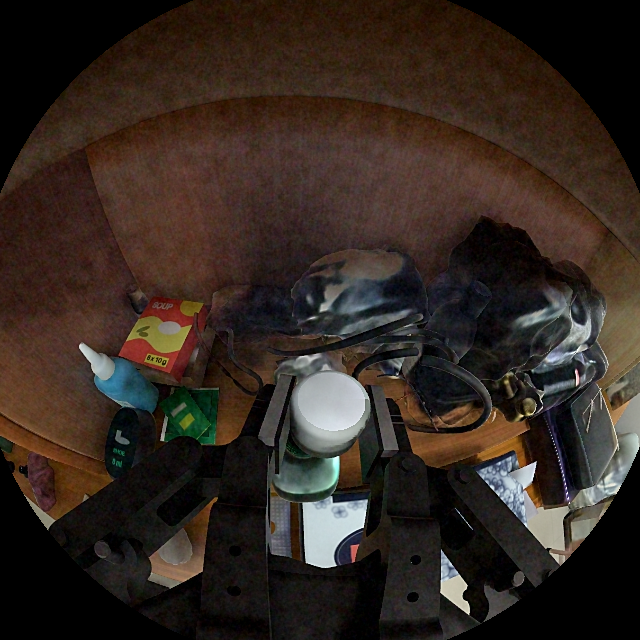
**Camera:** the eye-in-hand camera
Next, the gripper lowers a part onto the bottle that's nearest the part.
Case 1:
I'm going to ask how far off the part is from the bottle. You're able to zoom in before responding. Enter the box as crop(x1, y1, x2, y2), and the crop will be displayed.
crop(240, 350, 370, 480)
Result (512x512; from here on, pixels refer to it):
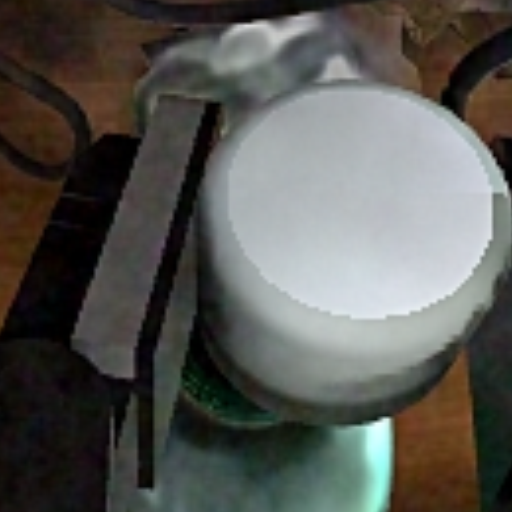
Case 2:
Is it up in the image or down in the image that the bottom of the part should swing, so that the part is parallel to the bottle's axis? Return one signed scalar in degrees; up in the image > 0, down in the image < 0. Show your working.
Bottom at (332, 299)
20 mm back along its center line: (356, 216)
If it were straight, that would be at (351, 250)
The difference has a component of 35.4 px up in the image
At about 9.83 px/mm, that's 35.4 / 9.83 = 3.6 mm
Its tail end leans asin(3.6 / 20) = 10° that way, so its bottom points down in the image
Answer: 10
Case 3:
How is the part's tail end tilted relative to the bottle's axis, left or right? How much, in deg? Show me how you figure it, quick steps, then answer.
Bottom at (332, 299)
20 mm back along its center line: (356, 216)
If it were straight, that would be at (351, 250)
The difference has a component of 6.6 px right
At about 10.5 px/mm, that's 6.6 / 10.5 = 0.6 mm
Its tail end leans asin(0.6 / 20) = 2° that way, so its bottom points left
Answer: Right, 2 degrees
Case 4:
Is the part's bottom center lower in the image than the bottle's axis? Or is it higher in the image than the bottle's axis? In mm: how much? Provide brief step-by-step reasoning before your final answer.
Bottom at (332, 299), bottle at (252, 316)
Gap along the axis ≈ 8.5 mm
Pushed straight on, it lands at (326, 315)
Its miss has a component of 2.7 px up in the image
Scale that way ≈ 7.79 px/mm
Offset = 2.7 / 7.79 = 0.3 mm
Answer: Higher, 0.3 mm
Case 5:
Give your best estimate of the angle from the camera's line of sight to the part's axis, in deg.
25 degrees
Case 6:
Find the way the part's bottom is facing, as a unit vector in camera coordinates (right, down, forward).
[-0.10, 0.76, 0.64]
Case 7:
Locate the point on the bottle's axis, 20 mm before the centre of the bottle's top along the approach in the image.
(253, 274)
